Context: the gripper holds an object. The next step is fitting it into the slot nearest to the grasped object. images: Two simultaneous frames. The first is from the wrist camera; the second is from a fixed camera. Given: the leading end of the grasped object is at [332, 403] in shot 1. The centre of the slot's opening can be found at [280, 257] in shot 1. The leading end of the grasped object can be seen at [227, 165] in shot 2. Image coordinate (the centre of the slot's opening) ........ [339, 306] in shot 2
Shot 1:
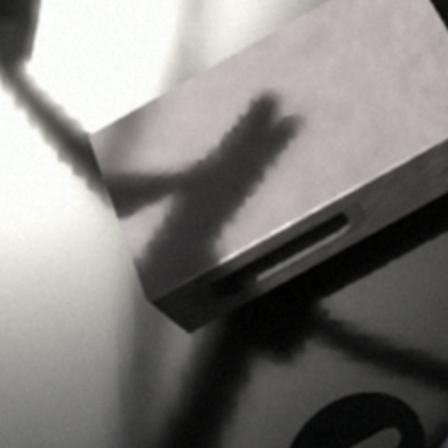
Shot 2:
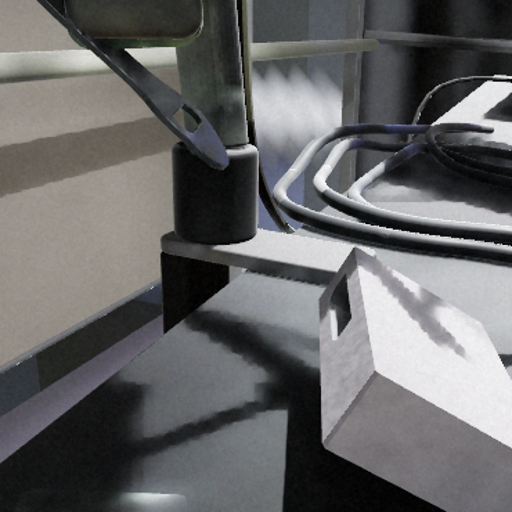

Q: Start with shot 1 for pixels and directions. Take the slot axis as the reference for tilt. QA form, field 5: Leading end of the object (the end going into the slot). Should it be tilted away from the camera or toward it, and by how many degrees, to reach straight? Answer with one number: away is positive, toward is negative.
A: -15°
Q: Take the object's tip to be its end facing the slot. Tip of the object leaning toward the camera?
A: No
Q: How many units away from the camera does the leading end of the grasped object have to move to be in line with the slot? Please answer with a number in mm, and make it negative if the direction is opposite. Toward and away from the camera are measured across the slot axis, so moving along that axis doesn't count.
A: 13.0
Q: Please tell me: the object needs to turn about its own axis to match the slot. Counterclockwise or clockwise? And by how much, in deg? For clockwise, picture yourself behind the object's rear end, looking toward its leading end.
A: 2° counterclockwise
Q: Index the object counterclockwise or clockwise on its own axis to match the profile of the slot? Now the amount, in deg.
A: 2° counterclockwise
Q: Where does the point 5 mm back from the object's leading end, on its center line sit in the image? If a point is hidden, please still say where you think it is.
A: [342, 429]
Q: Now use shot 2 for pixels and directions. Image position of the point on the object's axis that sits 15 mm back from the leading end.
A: [166, 103]
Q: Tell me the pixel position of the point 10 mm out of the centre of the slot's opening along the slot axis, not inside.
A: [297, 282]
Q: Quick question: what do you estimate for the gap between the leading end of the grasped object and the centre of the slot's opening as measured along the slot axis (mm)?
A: 33.1
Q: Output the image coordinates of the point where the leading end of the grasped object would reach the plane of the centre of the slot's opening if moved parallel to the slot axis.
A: [375, 256]
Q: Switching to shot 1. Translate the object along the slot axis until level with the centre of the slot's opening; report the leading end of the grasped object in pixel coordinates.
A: [255, 223]
